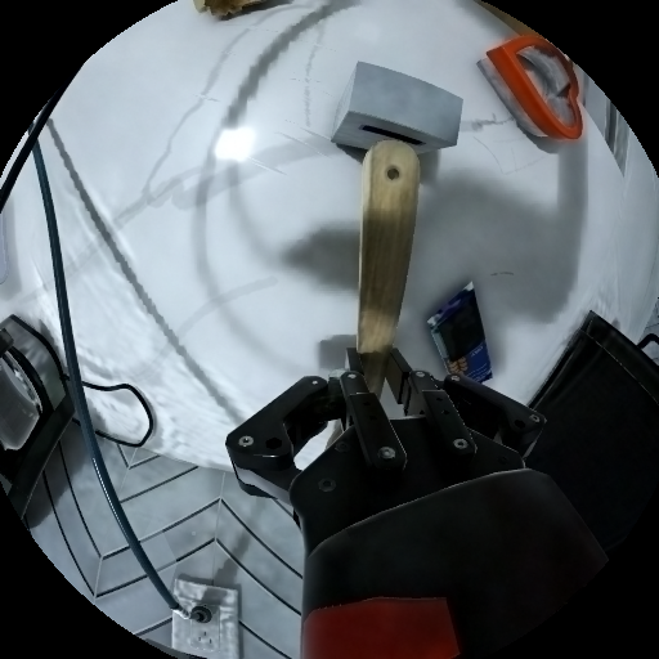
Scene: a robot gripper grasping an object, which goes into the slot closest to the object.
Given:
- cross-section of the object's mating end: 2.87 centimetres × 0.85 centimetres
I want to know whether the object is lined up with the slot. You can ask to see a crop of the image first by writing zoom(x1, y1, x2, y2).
zoom(250, 100, 460, 310)
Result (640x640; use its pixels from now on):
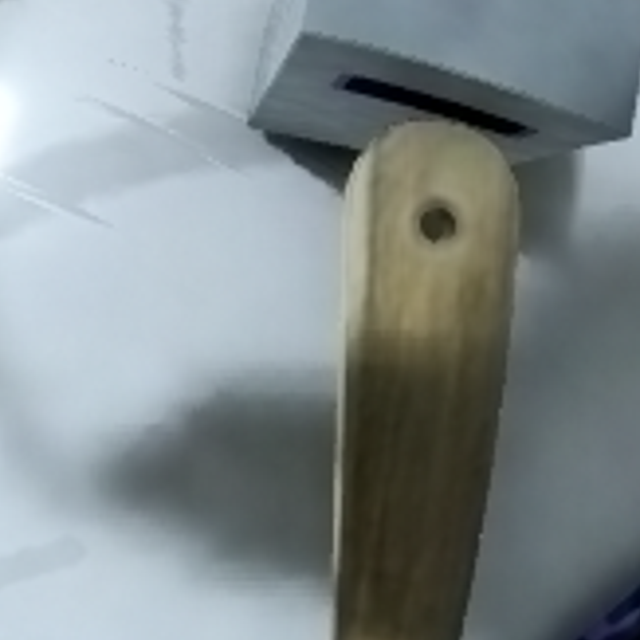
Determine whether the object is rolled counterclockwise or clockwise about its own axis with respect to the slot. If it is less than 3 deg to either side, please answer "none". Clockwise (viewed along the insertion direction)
Counterclockwise
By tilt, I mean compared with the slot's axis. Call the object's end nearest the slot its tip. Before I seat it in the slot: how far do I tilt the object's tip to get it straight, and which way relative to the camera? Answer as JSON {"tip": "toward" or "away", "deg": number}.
{"tip": "away", "deg": 3}
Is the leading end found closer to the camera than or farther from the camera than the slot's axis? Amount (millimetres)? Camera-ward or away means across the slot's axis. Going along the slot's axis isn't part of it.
Can't tell exactly from this view: probably between 1 mm closer and 10 mm farther. A closer look or another angle would help.
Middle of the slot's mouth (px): (436, 105)
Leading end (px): (435, 123)
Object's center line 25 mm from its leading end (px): (429, 263)
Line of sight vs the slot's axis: 73 deg
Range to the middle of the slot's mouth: 13.6 cm
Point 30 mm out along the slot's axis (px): (404, 272)
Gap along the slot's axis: 3 mm
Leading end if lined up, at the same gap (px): (433, 119)
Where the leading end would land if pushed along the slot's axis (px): (438, 110)
